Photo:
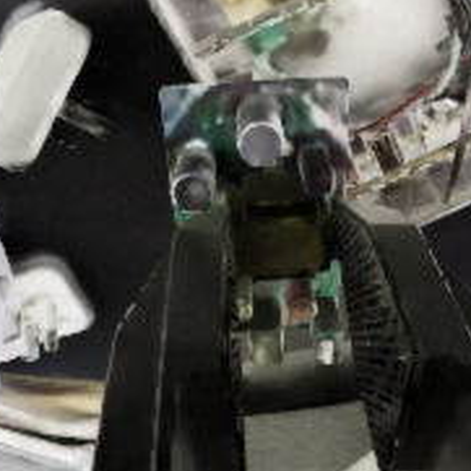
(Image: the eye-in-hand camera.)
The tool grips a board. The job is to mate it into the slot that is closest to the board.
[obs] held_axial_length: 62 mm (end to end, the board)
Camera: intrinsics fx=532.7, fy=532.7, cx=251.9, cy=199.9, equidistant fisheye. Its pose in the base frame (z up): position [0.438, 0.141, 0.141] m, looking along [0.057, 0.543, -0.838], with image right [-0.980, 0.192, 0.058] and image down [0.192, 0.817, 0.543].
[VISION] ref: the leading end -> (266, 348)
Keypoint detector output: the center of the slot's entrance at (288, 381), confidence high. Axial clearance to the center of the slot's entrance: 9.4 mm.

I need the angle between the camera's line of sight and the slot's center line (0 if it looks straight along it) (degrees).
37°
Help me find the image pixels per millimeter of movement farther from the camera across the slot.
3.2
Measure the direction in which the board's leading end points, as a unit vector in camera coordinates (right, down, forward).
[0.04, 0.86, 0.51]
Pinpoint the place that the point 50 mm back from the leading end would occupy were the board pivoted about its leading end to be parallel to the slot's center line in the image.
(216, 165)
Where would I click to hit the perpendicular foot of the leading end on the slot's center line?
(282, 358)
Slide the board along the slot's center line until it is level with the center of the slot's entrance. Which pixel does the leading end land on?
(272, 371)
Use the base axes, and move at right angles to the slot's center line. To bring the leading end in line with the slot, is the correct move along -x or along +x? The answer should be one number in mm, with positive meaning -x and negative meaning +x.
+3.5
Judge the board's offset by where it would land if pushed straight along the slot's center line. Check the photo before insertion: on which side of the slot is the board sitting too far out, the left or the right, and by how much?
The left, 3.1 mm
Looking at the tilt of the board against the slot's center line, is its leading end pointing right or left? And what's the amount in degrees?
left, 9°
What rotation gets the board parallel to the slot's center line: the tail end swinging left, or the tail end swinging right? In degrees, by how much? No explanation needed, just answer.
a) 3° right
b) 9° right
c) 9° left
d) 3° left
c
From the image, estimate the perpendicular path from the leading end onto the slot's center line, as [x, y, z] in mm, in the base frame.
[-3.5, 0.0, 4.0]
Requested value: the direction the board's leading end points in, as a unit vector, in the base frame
[0.16, 0.99, 0.05]
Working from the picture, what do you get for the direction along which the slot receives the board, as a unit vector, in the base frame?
[0.00, 1.00, 0.00]
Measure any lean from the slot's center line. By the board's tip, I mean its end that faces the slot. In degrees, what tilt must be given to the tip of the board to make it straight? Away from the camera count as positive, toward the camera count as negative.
+2°
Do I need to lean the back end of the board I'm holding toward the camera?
Yes.
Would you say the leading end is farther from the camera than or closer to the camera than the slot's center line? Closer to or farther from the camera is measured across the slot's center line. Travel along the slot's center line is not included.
farther
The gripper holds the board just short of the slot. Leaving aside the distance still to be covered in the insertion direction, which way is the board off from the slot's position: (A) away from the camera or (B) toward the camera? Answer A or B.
A
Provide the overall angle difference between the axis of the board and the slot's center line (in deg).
9°
